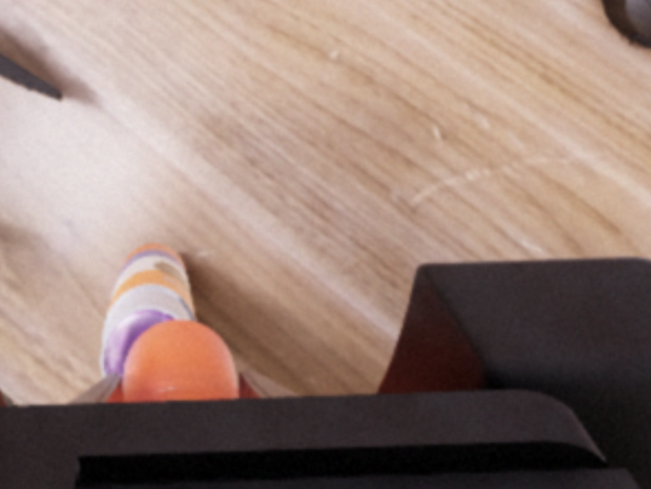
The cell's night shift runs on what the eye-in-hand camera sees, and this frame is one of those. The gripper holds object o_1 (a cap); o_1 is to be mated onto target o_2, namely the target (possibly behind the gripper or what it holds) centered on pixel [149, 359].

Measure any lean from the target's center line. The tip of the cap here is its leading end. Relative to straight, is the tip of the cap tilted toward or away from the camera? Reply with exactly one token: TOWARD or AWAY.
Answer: TOWARD

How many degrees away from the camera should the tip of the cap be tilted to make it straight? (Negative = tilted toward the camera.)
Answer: 12.8°

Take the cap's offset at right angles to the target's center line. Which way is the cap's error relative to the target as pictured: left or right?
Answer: Right

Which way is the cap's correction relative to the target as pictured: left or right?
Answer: Left

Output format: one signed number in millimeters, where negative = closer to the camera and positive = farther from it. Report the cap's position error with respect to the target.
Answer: 2.2

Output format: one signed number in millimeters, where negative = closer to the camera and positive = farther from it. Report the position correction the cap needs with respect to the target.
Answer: -2.2

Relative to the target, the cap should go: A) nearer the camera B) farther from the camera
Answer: A
